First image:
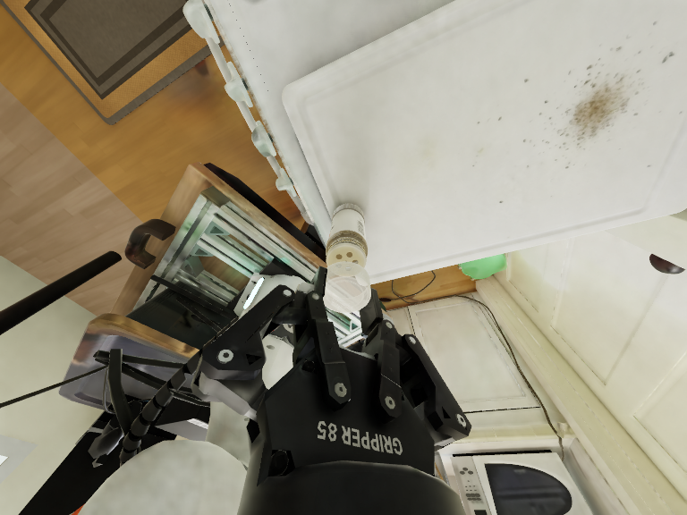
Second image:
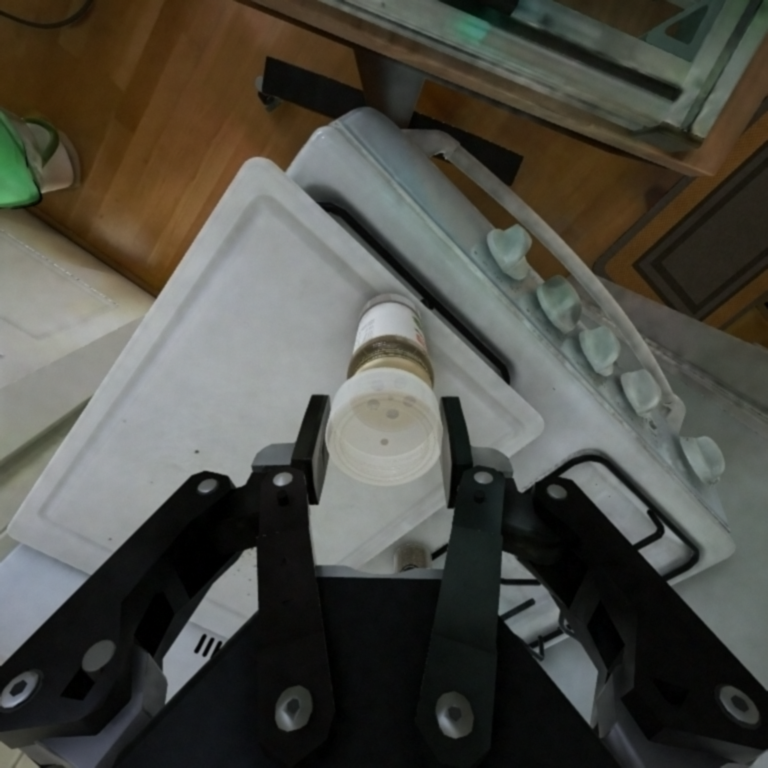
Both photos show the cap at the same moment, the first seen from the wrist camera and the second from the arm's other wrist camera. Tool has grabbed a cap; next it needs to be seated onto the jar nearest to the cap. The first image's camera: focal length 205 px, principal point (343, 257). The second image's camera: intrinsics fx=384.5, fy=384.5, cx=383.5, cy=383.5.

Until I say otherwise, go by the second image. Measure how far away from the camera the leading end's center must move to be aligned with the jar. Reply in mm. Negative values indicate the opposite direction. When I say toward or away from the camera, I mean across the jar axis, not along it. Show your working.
The second image: leading end at (385, 415), jar at (390, 398)
The first image: leading end at (345, 281), jar at (346, 262)
Let g be the gap along the axis, d the offset away from the second image's camera, and s the offset to the right in the second image
s ≈ -2.2 mm
In the second image it looks 7.1 mm out along the axis: 0.49 g + 0.87 d + 0.01 s = 7.1
In the first image it looks 17.4 mm out along the axis: 0.59 g - 0.72 d - 0.36 s = 17.4
Solving: g = 22.6 mm, d = -4.5 mm
Final answer: +4.5
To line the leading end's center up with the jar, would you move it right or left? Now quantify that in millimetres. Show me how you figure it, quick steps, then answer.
Leading end at (385, 415), jar at (390, 398)
Gap along the axis ≈ 22.6 mm
Pushed straight on, it lands at (385, 389)
Its miss has a component of 4.8 px left
Scale that way ≈ 2.17 px/mm
Offset = 4.8 / 2.17 = 2.2 mm
Final answer: 2.2 mm right
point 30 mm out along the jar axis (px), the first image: (345, 282)
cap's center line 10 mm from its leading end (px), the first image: (344, 288)
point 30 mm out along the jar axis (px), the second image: (390, 435)
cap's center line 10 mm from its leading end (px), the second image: (384, 429)
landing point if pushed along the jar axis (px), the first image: (345, 266)
